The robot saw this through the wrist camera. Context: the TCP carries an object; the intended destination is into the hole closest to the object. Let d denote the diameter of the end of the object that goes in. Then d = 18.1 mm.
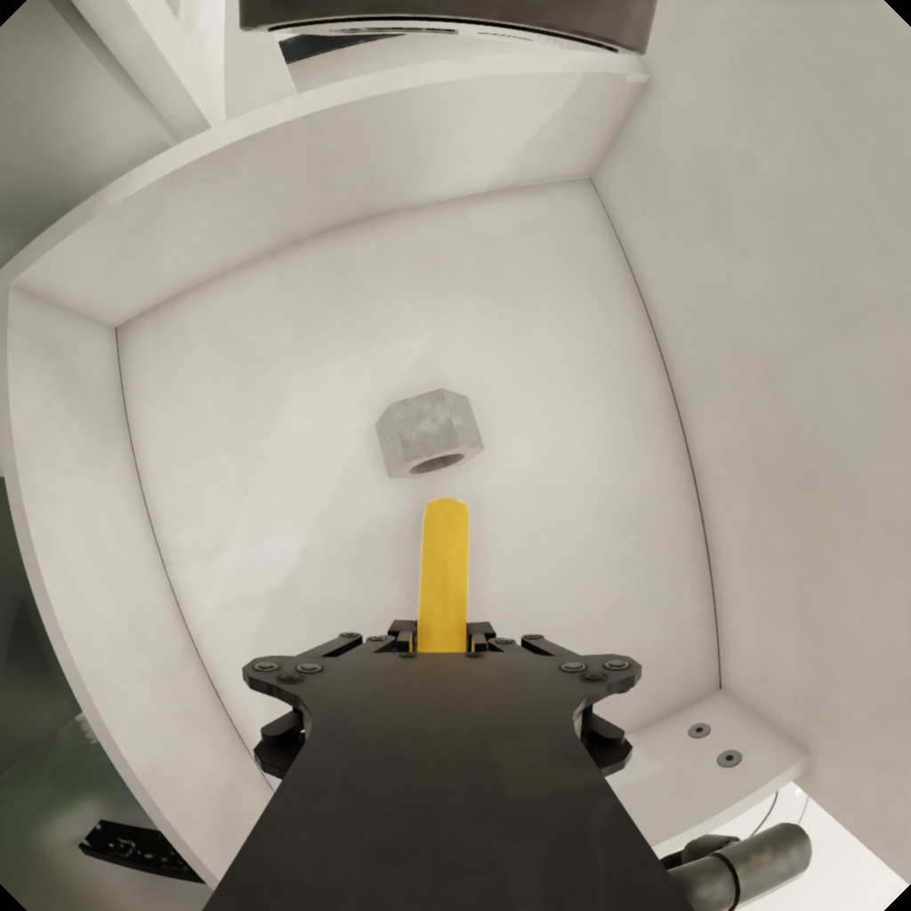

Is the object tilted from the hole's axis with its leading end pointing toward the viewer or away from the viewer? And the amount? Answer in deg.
Away, 1.4°
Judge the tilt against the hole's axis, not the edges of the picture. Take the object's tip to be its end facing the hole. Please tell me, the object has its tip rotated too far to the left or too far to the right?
Too far to the right.
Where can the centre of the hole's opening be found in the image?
(436, 464)
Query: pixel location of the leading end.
(447, 499)
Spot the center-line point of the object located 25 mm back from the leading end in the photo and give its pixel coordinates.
(444, 564)
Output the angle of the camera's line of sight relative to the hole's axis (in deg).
78.2°
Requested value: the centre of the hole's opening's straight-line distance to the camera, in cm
16.7 cm
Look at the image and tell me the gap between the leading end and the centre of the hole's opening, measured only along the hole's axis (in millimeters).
14.2 mm
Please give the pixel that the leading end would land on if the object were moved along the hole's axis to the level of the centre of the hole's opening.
(436, 464)
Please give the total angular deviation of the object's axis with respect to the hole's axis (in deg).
18.6°
